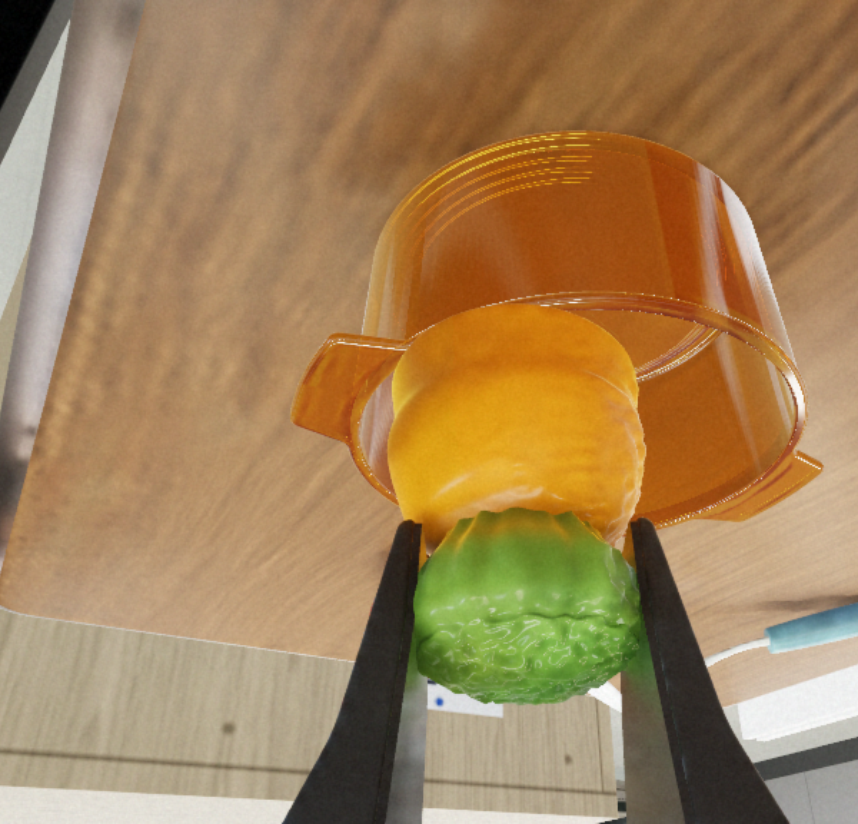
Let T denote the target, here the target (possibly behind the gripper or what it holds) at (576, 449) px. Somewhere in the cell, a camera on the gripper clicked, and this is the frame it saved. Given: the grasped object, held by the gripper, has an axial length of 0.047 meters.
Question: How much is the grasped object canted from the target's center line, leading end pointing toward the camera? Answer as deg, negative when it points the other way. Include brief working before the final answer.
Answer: If it were straight, the grasped object would be seen about 55° from end-on
It's seen about 48° from end-on
Its back end leans 55 - 48 = 7° toward the camera, so its leading end points away from the camera
Answer: -7

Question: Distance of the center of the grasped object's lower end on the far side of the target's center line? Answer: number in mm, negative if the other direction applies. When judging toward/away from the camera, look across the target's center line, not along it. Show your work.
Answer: Leading end at (516, 391), target at (576, 449)
Gap along the axis ≈ 4.8 mm
Pushed straight in, it lands at (515, 366)
Its miss has a component of 85.5 px toward the camera
Scale that way ≈ 3.19 px/mm
Offset = 85.5 / 3.19 = 26.8 mm
Answer: -26.8
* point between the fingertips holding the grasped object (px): (533, 543)
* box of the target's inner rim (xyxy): [359, 312, 794, 538]
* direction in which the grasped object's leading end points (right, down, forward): [-0.03, -0.75, 0.66]
